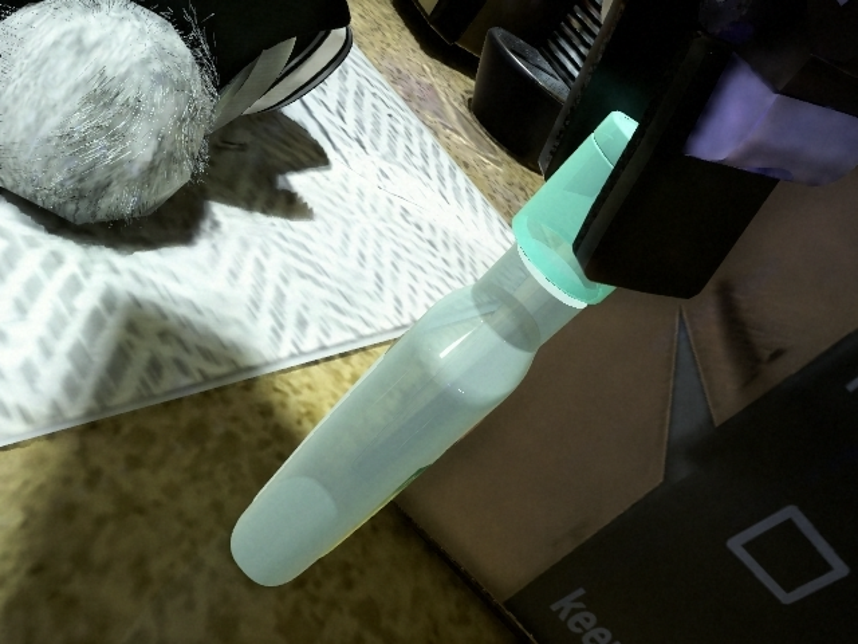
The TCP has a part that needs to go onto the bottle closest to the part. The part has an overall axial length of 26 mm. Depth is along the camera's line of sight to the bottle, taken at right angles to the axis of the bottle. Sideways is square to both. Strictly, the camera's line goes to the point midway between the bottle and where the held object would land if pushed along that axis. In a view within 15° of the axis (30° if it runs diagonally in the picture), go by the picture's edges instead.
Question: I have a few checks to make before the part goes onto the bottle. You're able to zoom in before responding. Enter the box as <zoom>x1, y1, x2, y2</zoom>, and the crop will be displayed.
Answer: <zoom>490, 170, 650, 330</zoom>
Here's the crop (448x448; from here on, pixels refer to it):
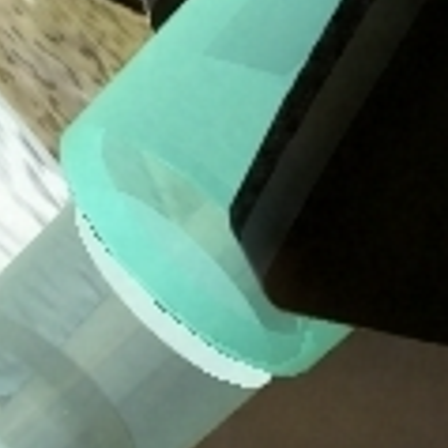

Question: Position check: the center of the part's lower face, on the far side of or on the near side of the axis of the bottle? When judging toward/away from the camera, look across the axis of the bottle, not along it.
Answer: Far side

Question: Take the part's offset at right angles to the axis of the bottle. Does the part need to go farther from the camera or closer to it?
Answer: Closer to the camera, by 2.1 mm.

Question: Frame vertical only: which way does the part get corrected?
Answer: Toward the bottom

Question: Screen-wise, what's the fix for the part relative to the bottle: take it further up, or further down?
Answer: Take it further down on the screen.

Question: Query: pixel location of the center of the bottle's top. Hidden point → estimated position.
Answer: (175, 283)

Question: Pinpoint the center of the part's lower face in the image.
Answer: (186, 248)

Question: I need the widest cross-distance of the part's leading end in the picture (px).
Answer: 338 px

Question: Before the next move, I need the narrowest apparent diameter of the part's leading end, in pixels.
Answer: 115 px

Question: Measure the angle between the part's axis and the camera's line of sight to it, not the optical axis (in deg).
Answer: 71°

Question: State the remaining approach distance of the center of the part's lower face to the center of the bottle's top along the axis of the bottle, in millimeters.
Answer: 1.5 mm

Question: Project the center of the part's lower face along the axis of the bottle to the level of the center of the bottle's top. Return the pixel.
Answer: (170, 263)

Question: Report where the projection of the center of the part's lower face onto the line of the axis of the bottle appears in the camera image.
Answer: (190, 268)
